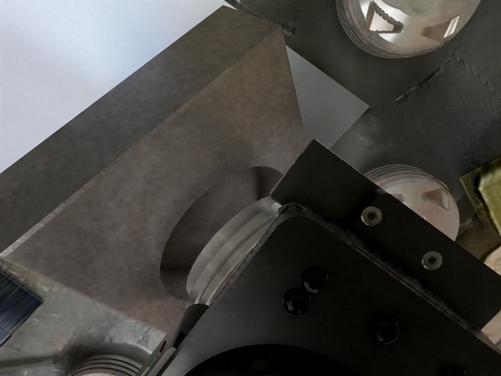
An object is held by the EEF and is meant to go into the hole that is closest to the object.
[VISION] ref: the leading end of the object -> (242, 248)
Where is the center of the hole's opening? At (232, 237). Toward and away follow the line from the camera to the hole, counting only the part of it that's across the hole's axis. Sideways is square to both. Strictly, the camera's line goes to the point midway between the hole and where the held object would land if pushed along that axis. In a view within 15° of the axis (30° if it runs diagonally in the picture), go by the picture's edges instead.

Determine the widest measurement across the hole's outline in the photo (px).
164
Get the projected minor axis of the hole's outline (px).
88
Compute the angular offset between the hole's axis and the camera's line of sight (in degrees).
58
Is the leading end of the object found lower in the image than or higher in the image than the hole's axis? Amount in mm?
0.7 mm lower
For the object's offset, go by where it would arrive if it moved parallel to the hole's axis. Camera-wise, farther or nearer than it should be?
Farther
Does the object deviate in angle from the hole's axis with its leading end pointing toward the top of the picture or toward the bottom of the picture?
Up
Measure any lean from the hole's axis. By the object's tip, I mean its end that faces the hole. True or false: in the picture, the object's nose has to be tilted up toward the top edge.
False
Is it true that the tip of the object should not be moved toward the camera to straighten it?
Yes
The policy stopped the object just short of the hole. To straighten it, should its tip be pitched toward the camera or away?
Its tip should be pitched away from the camera.
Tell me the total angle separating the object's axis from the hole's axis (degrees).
9
